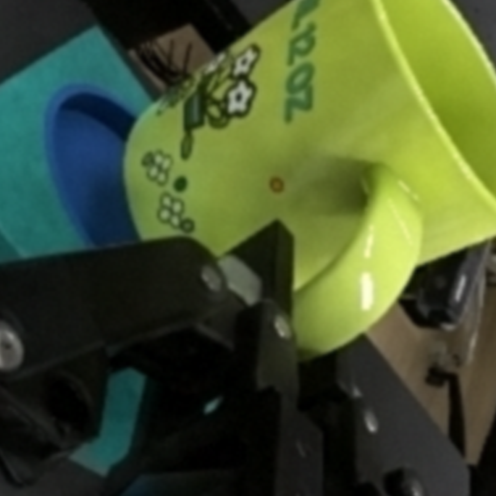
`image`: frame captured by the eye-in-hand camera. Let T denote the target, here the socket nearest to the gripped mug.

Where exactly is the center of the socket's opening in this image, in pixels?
(139, 196)

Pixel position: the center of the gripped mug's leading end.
(219, 209)

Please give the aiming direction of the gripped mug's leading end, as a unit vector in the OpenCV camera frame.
[-0.67, 0.33, 0.66]

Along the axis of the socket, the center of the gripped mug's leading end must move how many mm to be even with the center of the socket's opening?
23.8 mm

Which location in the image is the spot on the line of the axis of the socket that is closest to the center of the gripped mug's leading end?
(193, 164)

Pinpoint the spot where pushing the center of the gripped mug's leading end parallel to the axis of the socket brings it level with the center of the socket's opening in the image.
(164, 239)

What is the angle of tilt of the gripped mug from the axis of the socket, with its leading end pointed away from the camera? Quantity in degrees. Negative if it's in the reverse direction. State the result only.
17
